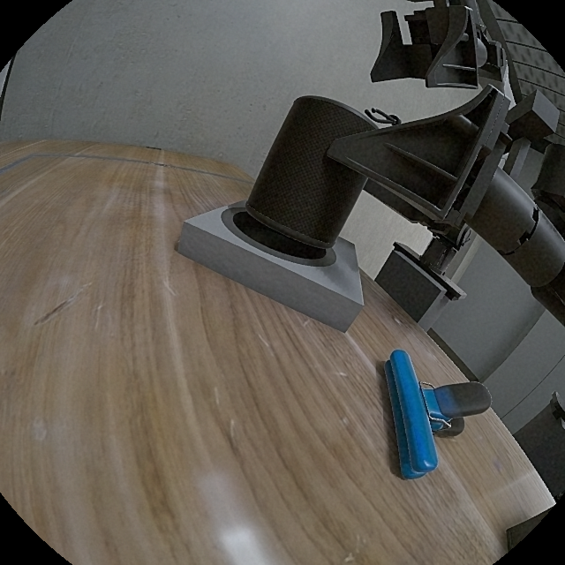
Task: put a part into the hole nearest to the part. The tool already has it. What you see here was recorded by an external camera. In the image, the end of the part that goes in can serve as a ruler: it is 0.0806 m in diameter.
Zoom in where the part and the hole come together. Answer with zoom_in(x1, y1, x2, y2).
zoom_in(180, 0, 520, 340)
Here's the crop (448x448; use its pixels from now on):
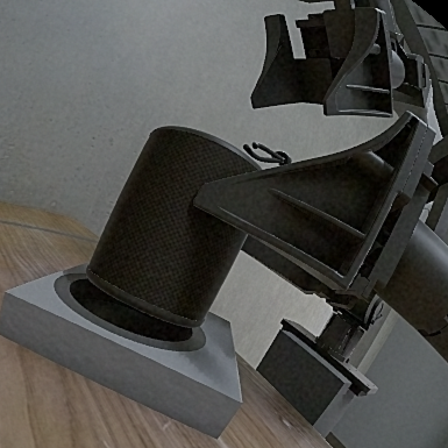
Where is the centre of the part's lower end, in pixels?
(143, 299)
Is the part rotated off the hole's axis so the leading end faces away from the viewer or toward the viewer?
toward
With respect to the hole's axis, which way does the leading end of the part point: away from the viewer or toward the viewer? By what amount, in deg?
toward, 6°
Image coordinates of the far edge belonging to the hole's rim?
(140, 290)
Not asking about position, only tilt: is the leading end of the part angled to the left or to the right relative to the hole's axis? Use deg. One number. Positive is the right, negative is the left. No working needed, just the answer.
-2
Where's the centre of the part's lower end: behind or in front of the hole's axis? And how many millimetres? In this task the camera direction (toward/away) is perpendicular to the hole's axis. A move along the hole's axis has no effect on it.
Hard to tell from this view: probably between 3 mm behind and 14 mm behind. A closer look or another angle would help.
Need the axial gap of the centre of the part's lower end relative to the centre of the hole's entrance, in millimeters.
5 mm
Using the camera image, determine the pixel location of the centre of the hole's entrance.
(132, 306)
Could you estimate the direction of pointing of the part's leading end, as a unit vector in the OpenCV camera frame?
[-0.41, 0.83, 0.38]
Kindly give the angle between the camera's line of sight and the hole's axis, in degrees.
72°
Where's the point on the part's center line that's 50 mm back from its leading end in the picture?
(177, 228)
